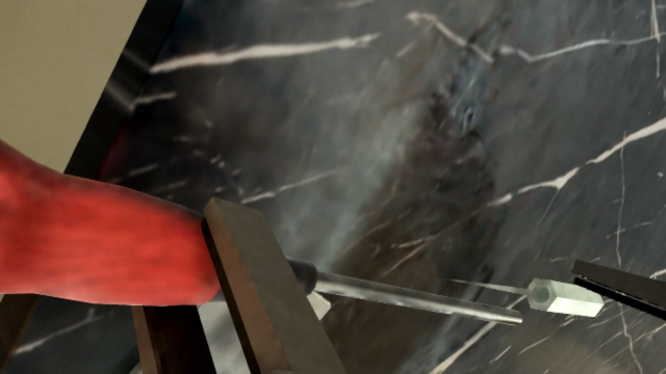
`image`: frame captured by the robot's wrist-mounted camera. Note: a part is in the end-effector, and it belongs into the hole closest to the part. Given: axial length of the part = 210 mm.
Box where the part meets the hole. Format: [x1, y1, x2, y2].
[450, 240, 570, 360]
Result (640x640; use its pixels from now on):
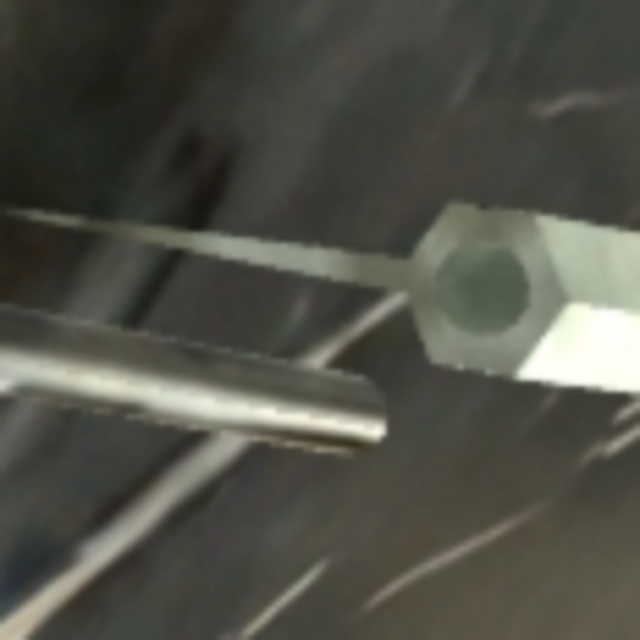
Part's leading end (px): (357, 416)
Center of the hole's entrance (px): (481, 288)
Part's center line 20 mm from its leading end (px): (183, 383)
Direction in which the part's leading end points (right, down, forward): [0.74, 0.24, 0.63]
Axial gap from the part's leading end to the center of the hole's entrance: 1.13 cm
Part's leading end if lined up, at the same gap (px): (399, 275)
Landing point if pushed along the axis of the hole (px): (441, 424)

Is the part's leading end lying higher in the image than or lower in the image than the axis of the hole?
Lower

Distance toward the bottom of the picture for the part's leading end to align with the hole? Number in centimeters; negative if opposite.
-0.97

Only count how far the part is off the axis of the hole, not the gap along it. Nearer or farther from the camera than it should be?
farther

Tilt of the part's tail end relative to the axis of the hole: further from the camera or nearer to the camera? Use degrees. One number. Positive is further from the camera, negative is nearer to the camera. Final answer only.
2.6

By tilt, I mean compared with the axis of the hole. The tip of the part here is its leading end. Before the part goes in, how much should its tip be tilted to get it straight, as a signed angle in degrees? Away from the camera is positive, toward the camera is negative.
+2.6°

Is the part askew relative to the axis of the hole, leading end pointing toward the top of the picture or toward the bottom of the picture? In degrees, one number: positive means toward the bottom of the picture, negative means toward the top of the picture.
2.7

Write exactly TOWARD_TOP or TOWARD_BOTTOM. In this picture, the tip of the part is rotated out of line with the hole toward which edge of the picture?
TOWARD_BOTTOM
